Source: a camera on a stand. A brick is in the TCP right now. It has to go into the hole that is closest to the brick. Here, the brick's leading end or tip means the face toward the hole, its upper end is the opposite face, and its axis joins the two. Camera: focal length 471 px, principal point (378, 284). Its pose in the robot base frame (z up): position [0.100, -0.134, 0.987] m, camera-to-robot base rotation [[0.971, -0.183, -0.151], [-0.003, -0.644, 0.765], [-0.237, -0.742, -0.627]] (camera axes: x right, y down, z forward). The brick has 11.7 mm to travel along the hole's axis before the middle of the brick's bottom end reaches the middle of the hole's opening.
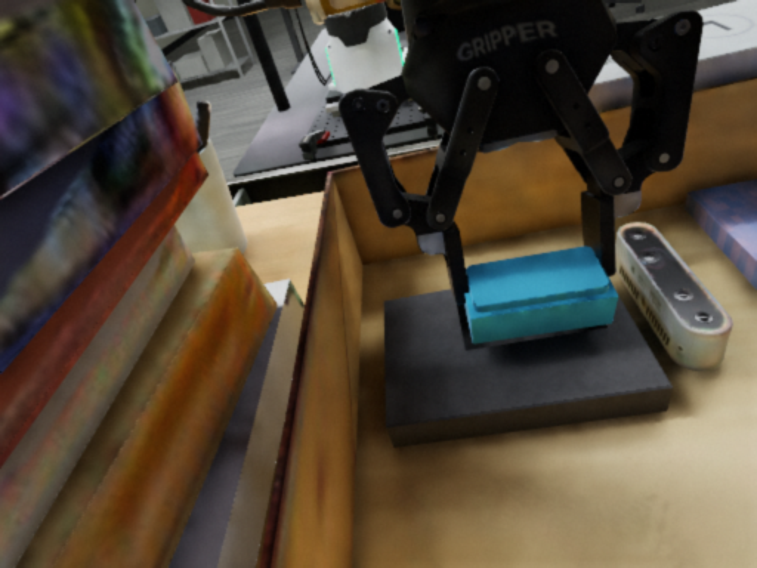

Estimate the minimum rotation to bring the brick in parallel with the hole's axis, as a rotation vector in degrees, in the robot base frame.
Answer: [-6, -2, 0]

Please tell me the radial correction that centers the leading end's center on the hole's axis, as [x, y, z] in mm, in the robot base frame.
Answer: [-1.5, 8.7, 0.0]

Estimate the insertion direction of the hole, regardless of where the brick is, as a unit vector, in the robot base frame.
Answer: [0.00, 0.00, -1.00]

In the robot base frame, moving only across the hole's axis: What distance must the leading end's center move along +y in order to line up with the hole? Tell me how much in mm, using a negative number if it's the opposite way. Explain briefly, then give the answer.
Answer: Move right ≈ -3.2 mm, along [0.98, -0.20, 0.00]
Move farther from the camera ≈ 8.3 mm, along [0.20, 0.98, 0.00]
y: -3.2 × -0.2 + 8.3 × 0.98 = 8.8 mm
Answer: 8.8

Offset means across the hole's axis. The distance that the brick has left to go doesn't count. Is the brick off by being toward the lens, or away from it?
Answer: Toward the lens, 8.3 mm.

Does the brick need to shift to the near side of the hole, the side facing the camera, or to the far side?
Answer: far

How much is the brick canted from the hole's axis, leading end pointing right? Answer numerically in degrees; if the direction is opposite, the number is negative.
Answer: -3

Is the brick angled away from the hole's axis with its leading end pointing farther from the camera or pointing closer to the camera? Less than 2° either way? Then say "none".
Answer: Farther

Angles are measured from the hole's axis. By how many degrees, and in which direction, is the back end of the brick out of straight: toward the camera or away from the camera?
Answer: 6°, toward the camera

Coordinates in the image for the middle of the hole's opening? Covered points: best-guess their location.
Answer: (526, 313)

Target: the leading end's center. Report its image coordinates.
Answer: (532, 308)

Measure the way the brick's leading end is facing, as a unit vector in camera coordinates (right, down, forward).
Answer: [0.20, 0.67, 0.71]

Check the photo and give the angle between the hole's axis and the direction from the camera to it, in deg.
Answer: 45°

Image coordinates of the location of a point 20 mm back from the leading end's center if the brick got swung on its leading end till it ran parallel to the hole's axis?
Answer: (531, 277)

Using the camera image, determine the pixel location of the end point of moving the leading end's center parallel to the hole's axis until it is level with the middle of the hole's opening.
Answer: (533, 324)

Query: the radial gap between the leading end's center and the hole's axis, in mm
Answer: 8.9 mm
